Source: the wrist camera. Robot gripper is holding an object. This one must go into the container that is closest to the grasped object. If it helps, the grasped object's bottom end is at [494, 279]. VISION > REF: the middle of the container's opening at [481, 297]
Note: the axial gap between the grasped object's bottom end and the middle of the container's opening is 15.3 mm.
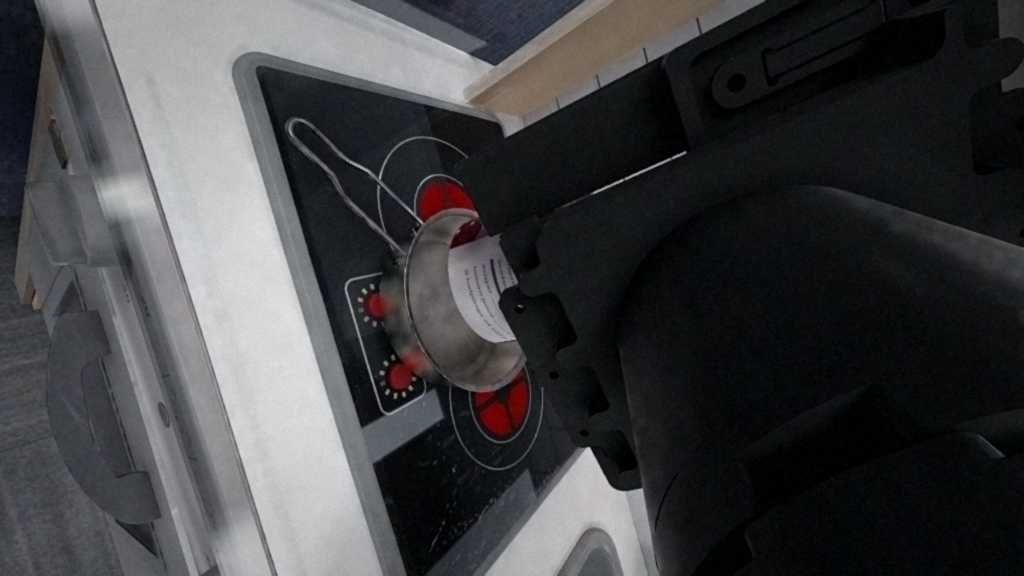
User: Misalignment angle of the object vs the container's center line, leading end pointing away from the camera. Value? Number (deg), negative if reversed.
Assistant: -0.9
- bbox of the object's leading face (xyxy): [447, 218, 530, 343]
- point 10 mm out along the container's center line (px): [495, 293]
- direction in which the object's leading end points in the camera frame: [-0.79, 0.19, 0.58]
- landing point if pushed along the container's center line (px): [472, 285]
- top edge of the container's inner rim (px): [458, 211]
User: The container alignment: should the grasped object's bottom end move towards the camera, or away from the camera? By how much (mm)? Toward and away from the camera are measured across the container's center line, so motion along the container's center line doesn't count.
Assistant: away, 4.6 mm
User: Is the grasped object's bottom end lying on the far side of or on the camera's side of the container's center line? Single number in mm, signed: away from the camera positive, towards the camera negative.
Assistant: -4.6
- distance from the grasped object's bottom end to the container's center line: 8.4 mm
